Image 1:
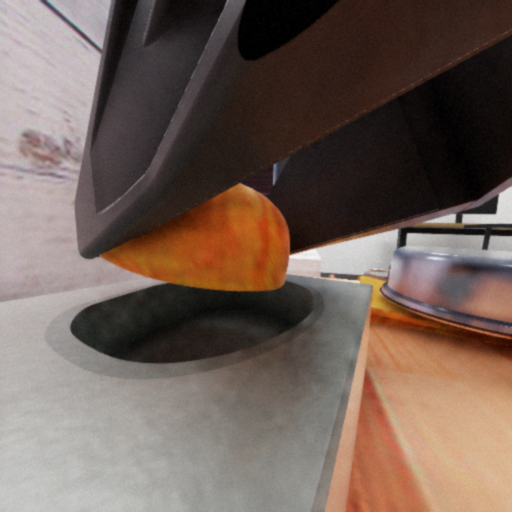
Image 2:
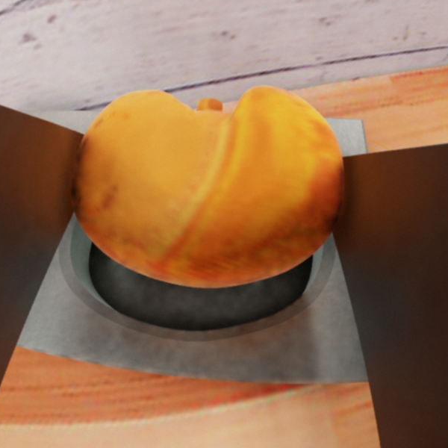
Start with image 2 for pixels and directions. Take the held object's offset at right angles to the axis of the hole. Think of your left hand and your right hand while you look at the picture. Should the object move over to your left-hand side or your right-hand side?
It should move over to the left-hand side.

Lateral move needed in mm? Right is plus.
-5.4 mm

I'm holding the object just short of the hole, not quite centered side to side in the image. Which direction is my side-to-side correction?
Leftward.

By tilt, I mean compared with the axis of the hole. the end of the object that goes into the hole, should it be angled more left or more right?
right

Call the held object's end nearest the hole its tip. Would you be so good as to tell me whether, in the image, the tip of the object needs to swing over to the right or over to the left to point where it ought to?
It needs to swing 3° over to the right.

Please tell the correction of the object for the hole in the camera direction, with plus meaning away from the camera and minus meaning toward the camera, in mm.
-6.8 mm

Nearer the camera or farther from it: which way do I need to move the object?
Nearer the camera.

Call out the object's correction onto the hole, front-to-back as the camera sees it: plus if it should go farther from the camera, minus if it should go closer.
-6.8 mm

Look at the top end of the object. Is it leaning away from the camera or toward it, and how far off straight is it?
Toward the camera, 15 degrees

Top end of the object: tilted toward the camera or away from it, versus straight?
Toward
